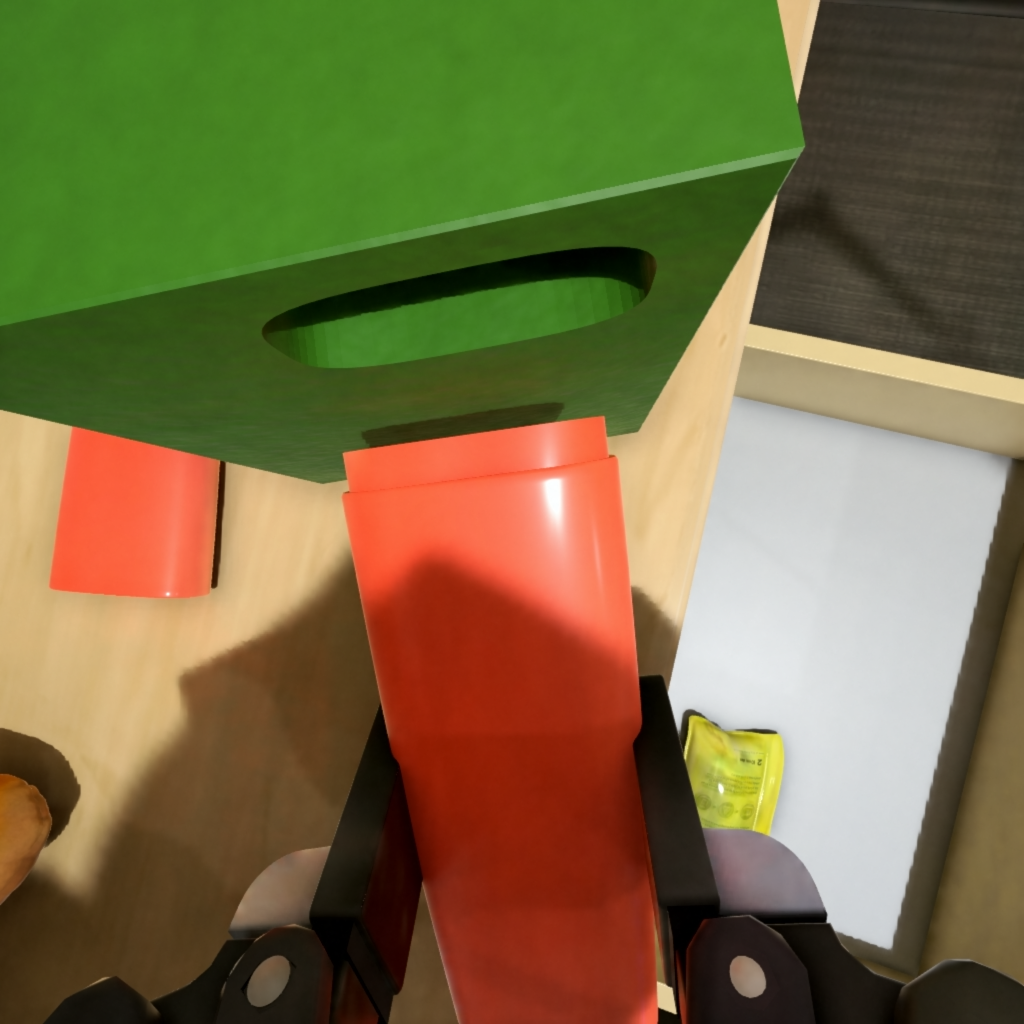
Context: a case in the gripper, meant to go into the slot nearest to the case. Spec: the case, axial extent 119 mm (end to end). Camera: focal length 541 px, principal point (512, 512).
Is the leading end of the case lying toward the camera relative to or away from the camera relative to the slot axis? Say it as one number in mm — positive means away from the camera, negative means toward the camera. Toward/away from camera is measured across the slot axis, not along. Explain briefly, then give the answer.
Leading end at (473, 434), slot at (460, 317)
Gap along the axis ≈ 8.3 mm
Pushed straight in, it lands at (466, 382)
Its miss has a component of 63.7 px away from the camera
Scale that way ≈ 2.74 px/mm
Offset = 63.7 / 2.74 = 23.2 mm
So: 23.2
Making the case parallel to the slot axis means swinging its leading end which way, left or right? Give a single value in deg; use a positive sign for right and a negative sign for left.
0
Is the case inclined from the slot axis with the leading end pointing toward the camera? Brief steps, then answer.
If it were straight, the case would be seen about 77° from end-on
It's seen about 90° from end-on
Its rear end leans 90 - 77 = 13° away from the camera, so its leading end points toward the camera
So: Yes
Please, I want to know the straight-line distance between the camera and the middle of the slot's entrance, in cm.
6.6 cm
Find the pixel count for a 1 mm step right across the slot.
8.8
